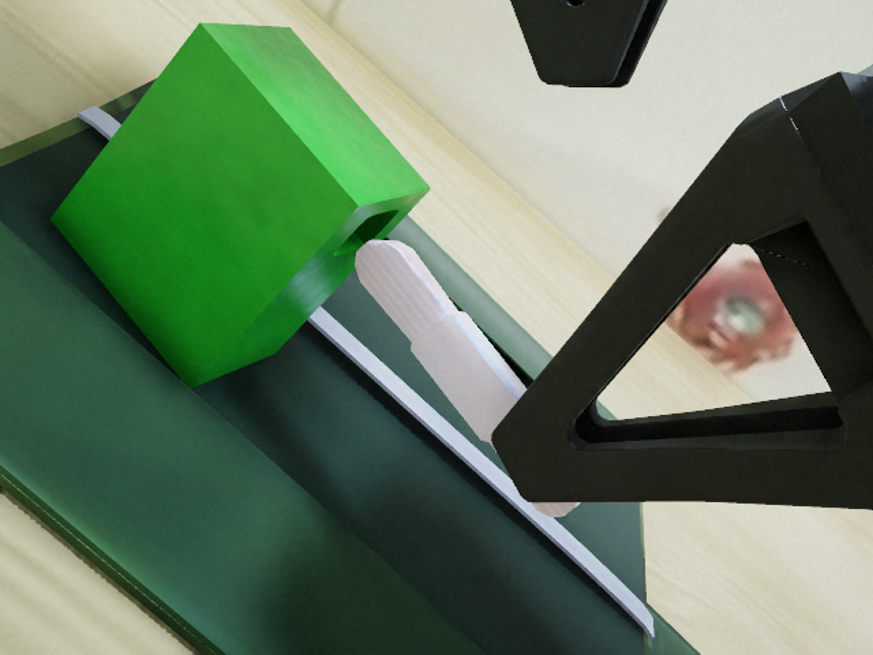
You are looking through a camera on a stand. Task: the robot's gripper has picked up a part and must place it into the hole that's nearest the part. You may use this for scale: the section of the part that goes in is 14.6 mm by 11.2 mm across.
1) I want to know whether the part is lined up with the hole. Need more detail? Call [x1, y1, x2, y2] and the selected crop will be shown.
[260, 140, 580, 460]
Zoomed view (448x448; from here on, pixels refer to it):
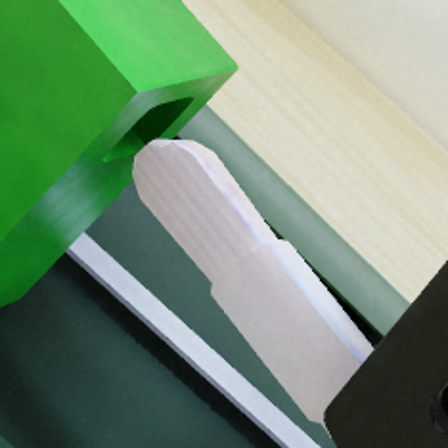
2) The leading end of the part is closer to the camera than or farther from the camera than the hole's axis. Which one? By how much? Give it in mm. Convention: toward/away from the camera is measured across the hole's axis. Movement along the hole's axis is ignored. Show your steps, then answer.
Leading end at (157, 148), hole at (149, 128)
Gap along the axis ≈ 2.4 mm
Pushed straight in, it lands at (146, 135)
Its miss has a component of 3.1 px farther from the camera
Scale that way ≈ 1.6 px/mm
Offset = 3.1 / 1.6 = 1.9 mm
=> farther, 1.9 mm
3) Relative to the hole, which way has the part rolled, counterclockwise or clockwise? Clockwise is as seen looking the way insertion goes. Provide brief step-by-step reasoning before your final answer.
Across its leading end, its midline runs from (137, 165) to (176, 131)
Matched to the hole, that would run from (140, 164) to (174, 132)
So it's rolled about 13° clockwise
=> clockwise
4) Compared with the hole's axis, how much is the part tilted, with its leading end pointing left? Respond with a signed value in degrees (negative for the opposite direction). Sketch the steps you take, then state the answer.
Leading end at (157, 148)
30 mm back along its center line: (289, 317)
If it were straight, that would be at (297, 311)
The difference has a component of 9.9 px left
At about 7.3 px/mm, that's 9.9 / 7.3 = 1.4 mm
Its back end leans asin(1.4 / 30) = 3° that way, so its leading end points right
=> -3
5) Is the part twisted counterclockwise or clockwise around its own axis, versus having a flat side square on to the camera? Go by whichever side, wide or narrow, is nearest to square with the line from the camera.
counterclockwise
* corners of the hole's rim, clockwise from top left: (150, 106), (200, 94), (147, 149), (96, 165)
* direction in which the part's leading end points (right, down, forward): [-0.61, -0.78, 0.12]
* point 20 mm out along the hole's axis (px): (242, 237)
